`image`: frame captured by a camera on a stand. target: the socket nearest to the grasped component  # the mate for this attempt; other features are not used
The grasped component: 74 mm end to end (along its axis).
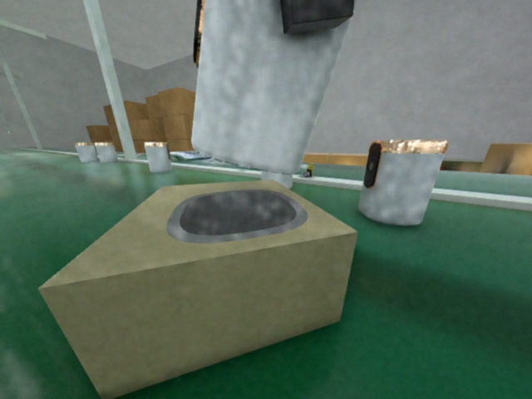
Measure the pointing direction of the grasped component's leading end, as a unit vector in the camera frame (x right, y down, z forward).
[-0.26, 0.90, 0.35]

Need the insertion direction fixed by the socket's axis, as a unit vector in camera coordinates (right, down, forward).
[0.00, 0.95, 0.32]

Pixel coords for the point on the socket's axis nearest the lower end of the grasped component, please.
(236, 159)

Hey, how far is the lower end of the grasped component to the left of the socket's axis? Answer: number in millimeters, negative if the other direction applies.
-4.2

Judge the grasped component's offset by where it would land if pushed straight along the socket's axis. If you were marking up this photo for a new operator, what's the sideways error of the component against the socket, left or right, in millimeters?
Right, 4.2 mm

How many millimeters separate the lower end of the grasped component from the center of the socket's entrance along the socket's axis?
22.1 mm

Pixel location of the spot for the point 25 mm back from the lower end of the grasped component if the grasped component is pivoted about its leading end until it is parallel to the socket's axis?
(243, 99)

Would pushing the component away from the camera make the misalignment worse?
Yes

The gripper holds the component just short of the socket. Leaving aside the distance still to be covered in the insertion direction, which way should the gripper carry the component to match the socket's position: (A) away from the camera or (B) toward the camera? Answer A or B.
B

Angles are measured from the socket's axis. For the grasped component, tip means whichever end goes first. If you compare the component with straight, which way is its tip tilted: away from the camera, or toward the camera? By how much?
Away from the camera, 4.6 degrees

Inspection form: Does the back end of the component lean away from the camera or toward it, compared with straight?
The back end leans 4.6° toward the camera.

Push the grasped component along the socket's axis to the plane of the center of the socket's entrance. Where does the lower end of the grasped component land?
(247, 199)

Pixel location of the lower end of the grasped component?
(245, 157)

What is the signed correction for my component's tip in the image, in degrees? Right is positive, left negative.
14.5°

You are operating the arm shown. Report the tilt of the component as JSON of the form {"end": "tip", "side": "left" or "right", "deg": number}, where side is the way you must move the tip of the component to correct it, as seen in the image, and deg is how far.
{"end": "tip", "side": "right", "deg": 14.5}

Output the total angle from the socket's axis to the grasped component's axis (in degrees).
15.2°
